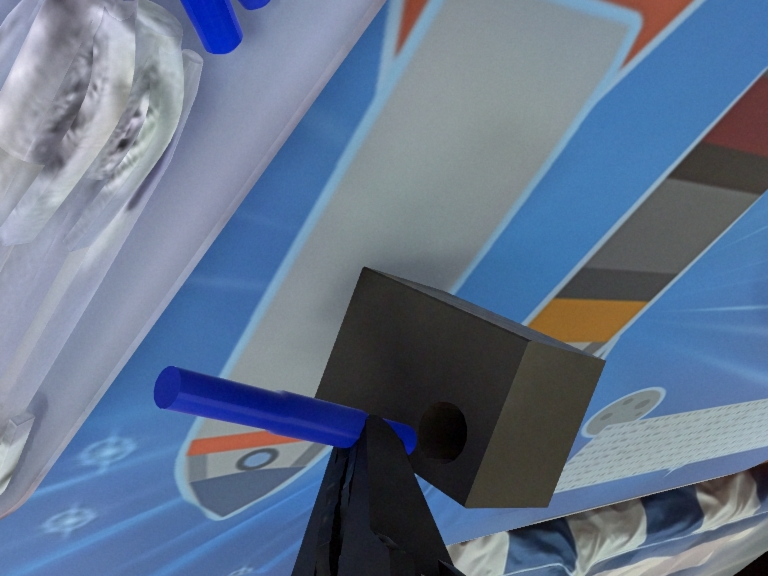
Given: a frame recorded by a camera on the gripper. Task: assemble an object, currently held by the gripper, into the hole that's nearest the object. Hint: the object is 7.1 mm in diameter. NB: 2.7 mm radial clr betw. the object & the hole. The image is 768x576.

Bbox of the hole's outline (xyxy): [418, 401, 467, 464]
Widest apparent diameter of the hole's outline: 63 px
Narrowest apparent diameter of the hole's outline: 49 px
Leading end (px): (407, 441)
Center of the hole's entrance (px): (442, 432)

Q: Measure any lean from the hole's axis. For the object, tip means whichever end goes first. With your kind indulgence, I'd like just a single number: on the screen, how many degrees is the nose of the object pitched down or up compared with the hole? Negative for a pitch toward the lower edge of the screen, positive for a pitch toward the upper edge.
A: -4.9°

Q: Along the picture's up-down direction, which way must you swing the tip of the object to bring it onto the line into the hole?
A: Upward
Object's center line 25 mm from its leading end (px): (318, 421)

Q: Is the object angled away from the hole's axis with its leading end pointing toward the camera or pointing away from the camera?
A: Away

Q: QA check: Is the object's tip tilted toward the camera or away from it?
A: The tip is tilted 2.9° away from the camera.
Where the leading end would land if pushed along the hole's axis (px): (440, 444)
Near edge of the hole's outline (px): (467, 434)
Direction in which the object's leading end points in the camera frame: [0.63, 0.28, 0.73]
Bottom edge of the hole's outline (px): (439, 464)
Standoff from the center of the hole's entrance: 10.3 mm
